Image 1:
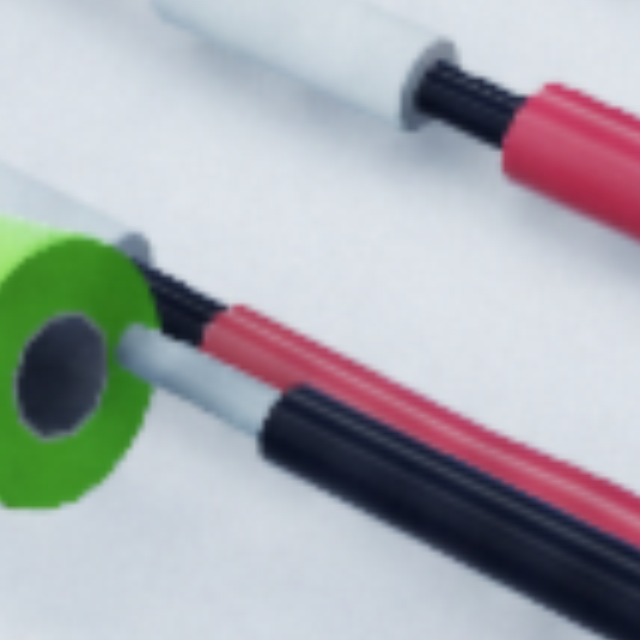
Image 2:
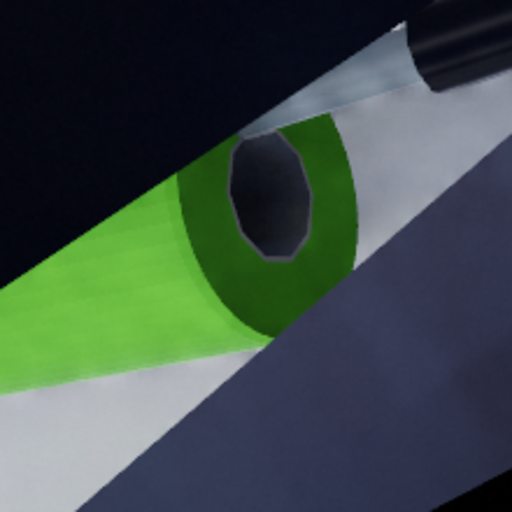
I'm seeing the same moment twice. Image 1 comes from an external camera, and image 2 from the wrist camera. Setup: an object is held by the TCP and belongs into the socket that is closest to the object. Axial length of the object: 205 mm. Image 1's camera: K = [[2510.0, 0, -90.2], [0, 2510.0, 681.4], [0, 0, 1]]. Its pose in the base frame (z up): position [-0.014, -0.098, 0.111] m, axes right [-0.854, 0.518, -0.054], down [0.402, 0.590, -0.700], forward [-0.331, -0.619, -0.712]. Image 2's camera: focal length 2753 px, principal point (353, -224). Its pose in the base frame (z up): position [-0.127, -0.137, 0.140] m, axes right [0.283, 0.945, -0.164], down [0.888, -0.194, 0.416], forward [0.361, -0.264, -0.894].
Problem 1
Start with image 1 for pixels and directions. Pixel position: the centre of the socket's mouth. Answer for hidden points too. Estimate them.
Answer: (61, 376)
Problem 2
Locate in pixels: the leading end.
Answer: (131, 345)
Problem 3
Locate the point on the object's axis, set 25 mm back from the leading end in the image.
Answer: (553, 560)
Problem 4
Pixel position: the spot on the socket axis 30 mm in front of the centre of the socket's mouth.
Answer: (585, 540)
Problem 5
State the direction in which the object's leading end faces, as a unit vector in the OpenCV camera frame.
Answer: [-0.67, -0.45, 0.59]
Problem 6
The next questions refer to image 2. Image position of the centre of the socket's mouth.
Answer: (270, 193)
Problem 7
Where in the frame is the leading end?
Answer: (238, 113)
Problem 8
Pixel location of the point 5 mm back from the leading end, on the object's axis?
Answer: (331, 82)
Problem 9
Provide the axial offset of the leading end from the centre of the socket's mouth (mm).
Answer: 0.5 mm
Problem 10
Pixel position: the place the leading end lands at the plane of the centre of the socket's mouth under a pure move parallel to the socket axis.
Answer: (229, 115)
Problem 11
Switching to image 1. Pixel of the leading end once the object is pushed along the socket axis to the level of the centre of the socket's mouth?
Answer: (124, 343)
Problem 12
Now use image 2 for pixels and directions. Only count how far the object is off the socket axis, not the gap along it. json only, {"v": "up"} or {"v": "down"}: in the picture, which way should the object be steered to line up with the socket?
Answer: {"v": "down"}
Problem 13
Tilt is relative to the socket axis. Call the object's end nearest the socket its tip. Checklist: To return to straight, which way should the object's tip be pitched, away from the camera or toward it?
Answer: The tip should be pitched 9° away from the camera.
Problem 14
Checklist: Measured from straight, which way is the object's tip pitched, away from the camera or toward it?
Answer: The tip is pitched 9° toward the camera.
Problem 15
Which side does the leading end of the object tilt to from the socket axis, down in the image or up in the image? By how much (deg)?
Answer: down, 4°
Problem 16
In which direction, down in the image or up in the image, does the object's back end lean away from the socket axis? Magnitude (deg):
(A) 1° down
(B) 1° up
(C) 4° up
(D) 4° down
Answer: C
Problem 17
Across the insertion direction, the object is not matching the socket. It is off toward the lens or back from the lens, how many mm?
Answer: Toward the lens, 1.8 mm.
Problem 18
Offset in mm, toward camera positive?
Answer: 1.8 mm
